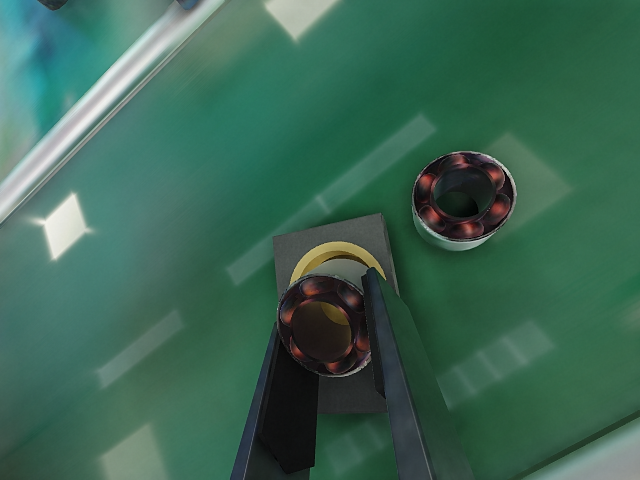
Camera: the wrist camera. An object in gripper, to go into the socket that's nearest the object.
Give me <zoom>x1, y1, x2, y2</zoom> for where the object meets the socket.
<zoom>250, 210, 470, 430</zoom>
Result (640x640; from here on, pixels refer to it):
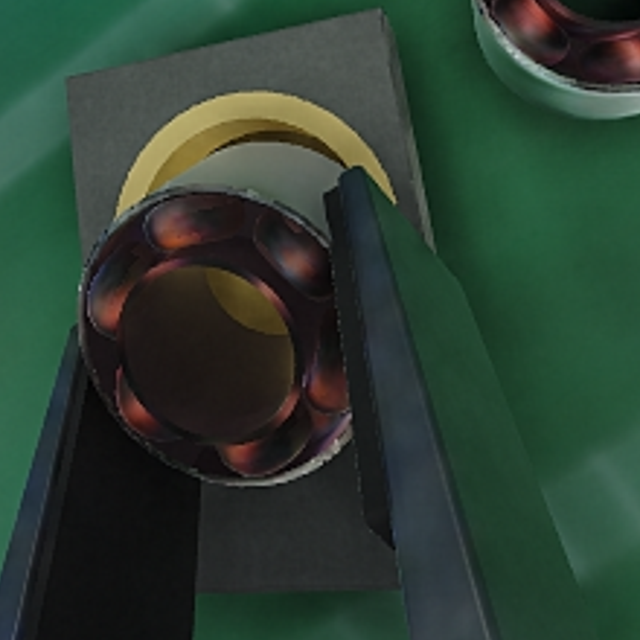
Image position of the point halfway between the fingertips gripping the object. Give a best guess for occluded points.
(259, 309)
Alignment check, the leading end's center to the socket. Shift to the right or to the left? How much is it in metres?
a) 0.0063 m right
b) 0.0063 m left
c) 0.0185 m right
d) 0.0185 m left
b
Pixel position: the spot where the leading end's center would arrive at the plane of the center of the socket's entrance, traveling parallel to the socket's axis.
(282, 264)
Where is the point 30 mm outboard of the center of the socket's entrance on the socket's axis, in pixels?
(196, 236)
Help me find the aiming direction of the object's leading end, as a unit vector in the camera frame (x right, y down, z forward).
[0.32, -0.13, 0.94]
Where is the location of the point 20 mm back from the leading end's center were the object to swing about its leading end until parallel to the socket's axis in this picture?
(240, 266)
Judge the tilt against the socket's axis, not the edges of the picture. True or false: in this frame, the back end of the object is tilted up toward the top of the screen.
False
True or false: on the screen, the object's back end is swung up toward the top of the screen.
False
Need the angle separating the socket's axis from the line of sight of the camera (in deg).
16
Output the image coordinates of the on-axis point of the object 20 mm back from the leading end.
(241, 306)
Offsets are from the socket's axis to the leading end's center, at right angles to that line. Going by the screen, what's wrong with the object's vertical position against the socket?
It's low
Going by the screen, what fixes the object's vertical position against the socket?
Bring it higher
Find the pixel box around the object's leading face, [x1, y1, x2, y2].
[156, 141, 400, 385]
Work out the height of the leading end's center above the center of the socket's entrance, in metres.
0.0071
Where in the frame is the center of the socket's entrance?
(249, 238)
